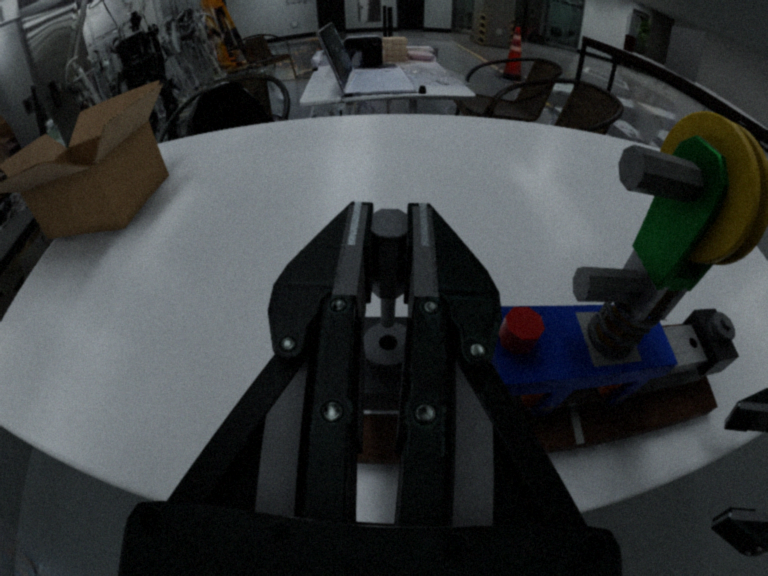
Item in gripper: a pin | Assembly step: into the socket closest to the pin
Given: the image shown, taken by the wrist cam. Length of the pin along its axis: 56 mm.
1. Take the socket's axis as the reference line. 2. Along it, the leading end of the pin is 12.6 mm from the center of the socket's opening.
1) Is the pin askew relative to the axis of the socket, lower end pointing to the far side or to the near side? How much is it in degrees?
far side, 2°
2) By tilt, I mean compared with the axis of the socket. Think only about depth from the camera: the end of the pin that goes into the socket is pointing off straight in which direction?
Away from the camera
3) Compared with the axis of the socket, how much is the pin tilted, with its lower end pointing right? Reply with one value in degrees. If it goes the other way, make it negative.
-1
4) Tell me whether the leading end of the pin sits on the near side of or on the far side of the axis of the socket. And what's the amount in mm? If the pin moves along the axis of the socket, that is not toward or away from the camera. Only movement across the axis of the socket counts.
far side, 2.0 mm
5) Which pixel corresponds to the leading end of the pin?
(387, 323)
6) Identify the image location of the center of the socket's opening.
(388, 342)
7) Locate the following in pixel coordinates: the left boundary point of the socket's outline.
(380, 342)
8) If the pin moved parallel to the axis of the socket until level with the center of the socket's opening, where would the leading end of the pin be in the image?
(387, 338)
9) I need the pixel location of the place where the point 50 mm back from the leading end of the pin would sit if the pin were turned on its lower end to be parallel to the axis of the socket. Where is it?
(385, 233)
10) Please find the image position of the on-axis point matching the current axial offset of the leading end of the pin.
(387, 327)
